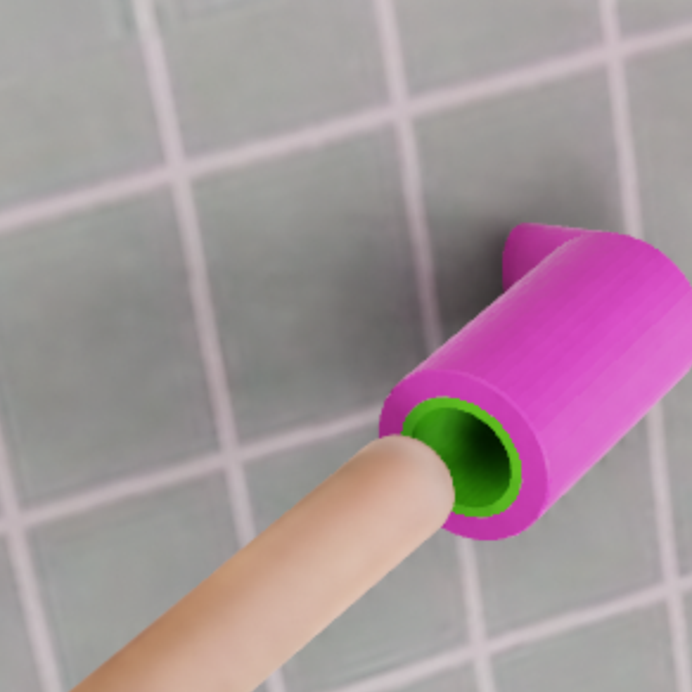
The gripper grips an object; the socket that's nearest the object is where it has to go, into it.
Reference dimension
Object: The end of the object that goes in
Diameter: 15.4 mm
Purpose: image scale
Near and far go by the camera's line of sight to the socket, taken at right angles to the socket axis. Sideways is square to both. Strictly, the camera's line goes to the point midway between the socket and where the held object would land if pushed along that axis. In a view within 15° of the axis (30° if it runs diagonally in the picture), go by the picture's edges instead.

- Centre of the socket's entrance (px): (460, 458)
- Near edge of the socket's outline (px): (492, 429)
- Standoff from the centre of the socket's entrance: 7.1 mm
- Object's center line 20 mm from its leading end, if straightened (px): (340, 543)
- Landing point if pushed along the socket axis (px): (448, 446)
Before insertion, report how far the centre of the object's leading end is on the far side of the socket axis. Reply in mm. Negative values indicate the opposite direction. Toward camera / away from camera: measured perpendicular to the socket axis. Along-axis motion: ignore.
0.2
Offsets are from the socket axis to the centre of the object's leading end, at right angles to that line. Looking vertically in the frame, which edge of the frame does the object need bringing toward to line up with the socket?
The bottom edge
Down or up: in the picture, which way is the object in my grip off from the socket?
up
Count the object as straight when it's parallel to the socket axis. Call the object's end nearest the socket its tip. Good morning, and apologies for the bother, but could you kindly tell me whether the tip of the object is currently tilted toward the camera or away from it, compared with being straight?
Toward
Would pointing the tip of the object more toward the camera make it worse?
Yes
